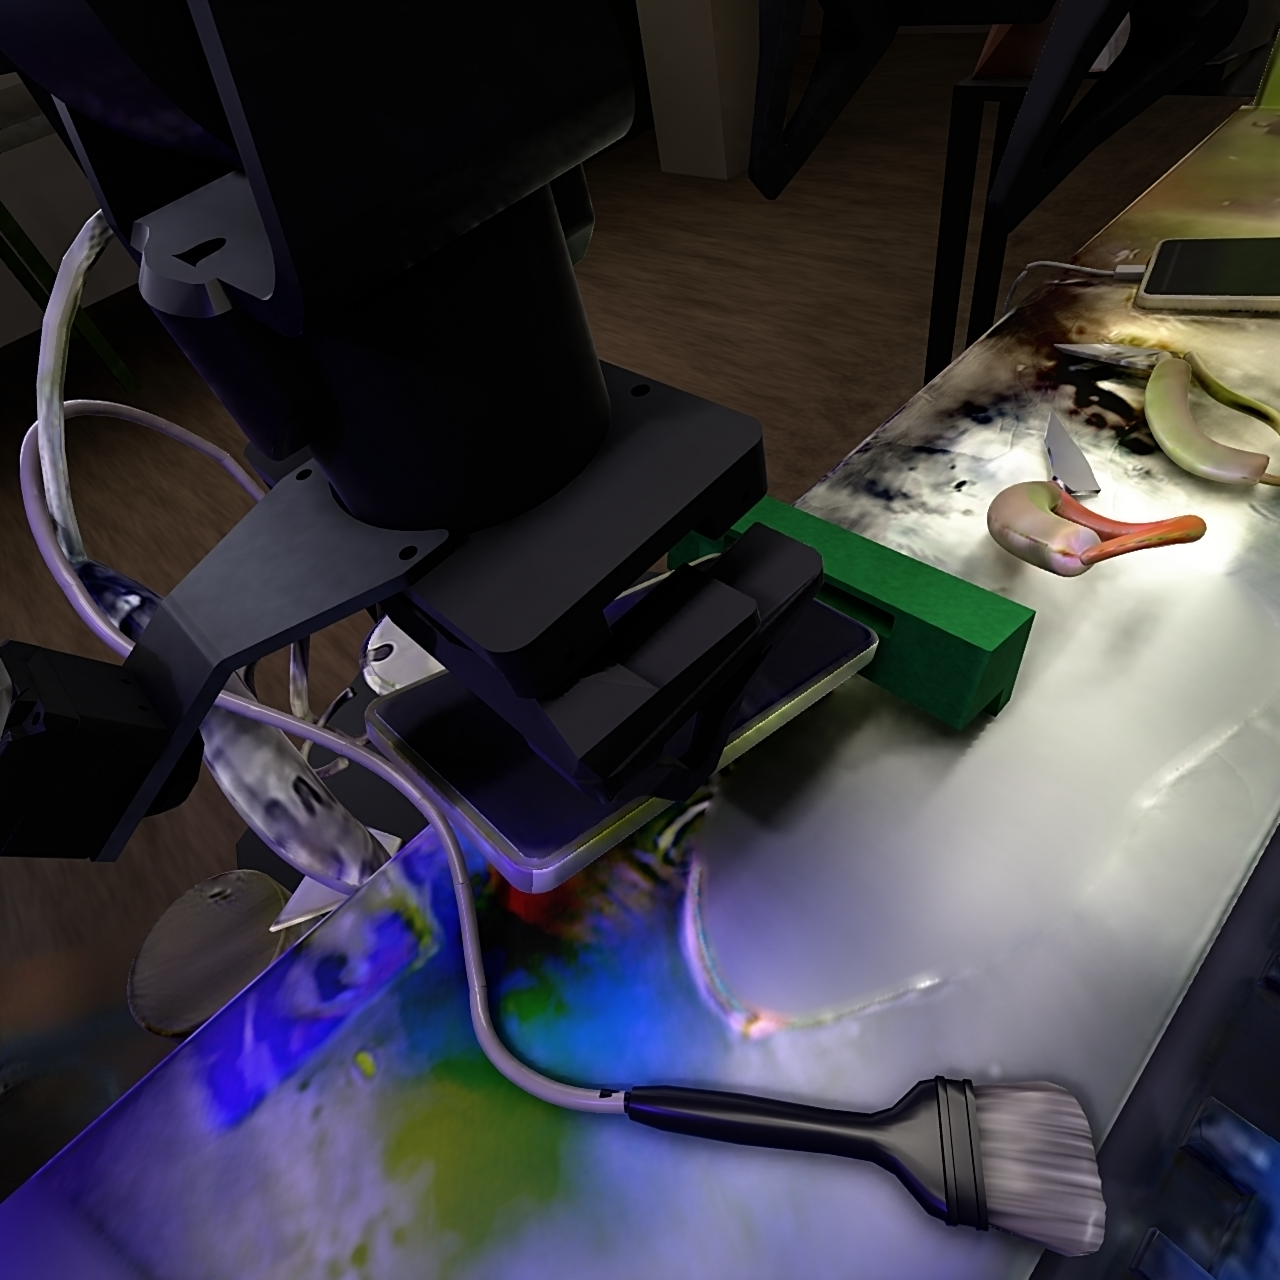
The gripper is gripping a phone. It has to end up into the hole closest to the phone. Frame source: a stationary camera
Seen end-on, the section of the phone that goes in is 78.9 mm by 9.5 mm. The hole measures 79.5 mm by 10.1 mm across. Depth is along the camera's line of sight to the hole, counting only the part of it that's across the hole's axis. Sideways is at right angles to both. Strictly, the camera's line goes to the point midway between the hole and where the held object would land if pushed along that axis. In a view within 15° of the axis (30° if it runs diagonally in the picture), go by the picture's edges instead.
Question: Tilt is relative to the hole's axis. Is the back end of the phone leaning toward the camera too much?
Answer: Yes
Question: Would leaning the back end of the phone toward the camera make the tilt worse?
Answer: Yes
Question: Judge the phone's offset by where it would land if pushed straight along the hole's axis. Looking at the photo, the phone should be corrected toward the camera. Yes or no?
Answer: Yes
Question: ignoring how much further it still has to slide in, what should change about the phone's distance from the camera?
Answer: make it closer
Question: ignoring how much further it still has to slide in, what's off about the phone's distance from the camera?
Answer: it's too far
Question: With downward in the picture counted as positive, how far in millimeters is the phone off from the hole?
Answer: +4.3 mm
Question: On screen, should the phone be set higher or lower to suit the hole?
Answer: higher
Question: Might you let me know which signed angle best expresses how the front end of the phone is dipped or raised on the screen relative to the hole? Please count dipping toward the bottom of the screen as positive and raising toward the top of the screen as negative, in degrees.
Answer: +2°
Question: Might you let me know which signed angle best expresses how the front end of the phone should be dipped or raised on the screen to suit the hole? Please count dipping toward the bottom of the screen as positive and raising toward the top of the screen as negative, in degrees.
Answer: -2°
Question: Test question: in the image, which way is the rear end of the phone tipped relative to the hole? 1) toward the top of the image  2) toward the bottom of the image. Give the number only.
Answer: 1
